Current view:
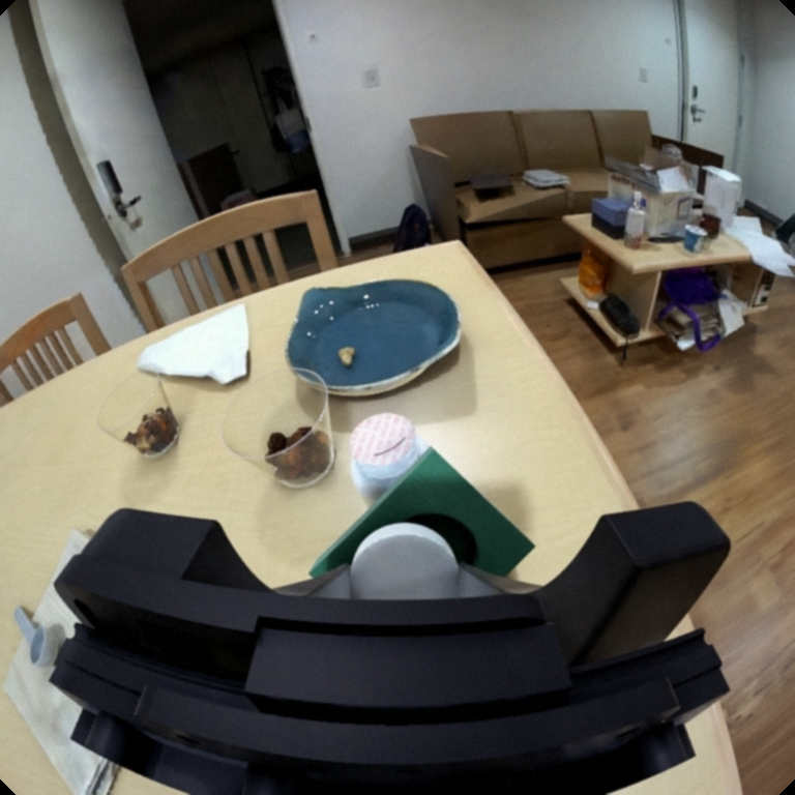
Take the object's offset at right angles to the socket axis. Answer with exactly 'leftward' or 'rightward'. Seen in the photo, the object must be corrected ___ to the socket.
rightward

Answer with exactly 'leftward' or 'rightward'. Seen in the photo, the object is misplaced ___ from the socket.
leftward

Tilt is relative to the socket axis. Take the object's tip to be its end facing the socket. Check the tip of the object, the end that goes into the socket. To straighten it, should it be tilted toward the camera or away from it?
Toward the camera

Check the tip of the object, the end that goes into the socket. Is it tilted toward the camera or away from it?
Away from it
